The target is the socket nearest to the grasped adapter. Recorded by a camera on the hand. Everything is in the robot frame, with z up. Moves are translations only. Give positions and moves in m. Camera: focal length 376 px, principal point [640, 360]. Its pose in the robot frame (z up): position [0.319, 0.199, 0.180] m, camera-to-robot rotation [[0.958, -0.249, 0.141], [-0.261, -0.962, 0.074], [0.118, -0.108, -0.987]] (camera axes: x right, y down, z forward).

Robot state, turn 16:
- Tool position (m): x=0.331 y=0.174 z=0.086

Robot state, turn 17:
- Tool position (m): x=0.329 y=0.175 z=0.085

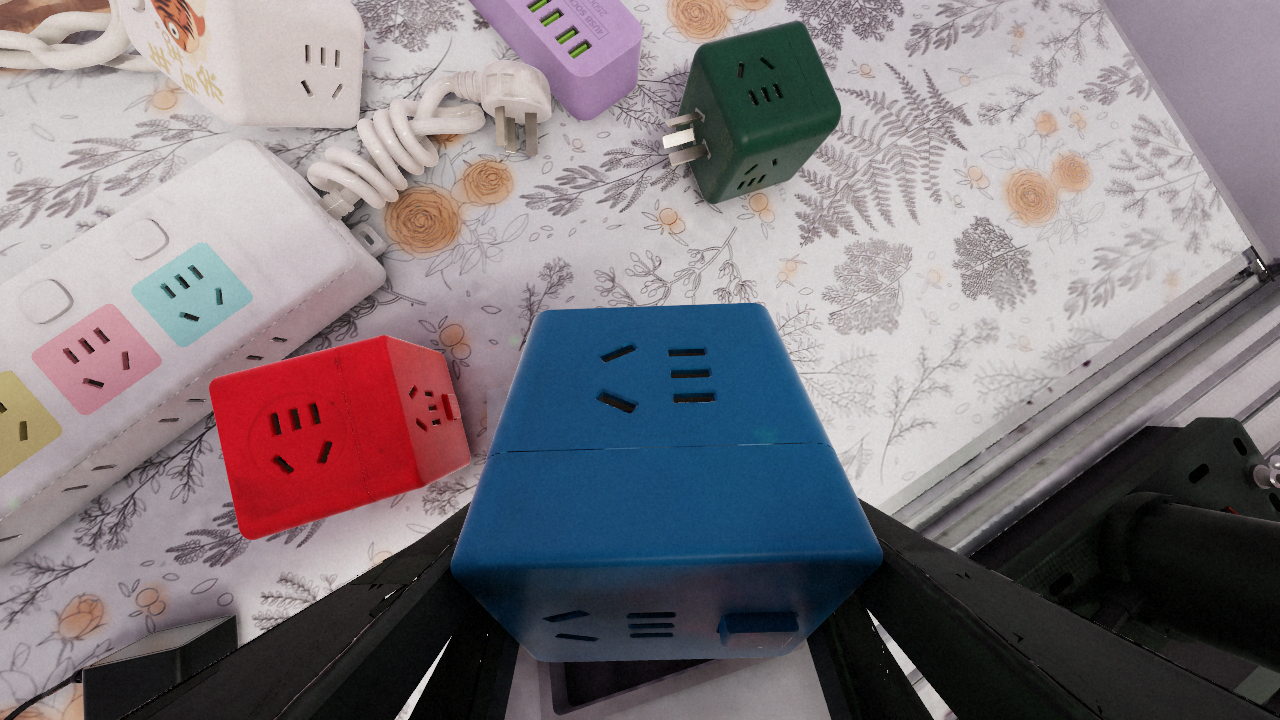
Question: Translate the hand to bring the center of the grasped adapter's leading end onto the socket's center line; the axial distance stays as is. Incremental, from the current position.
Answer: x=-0.004 y=0.000 z=0.000
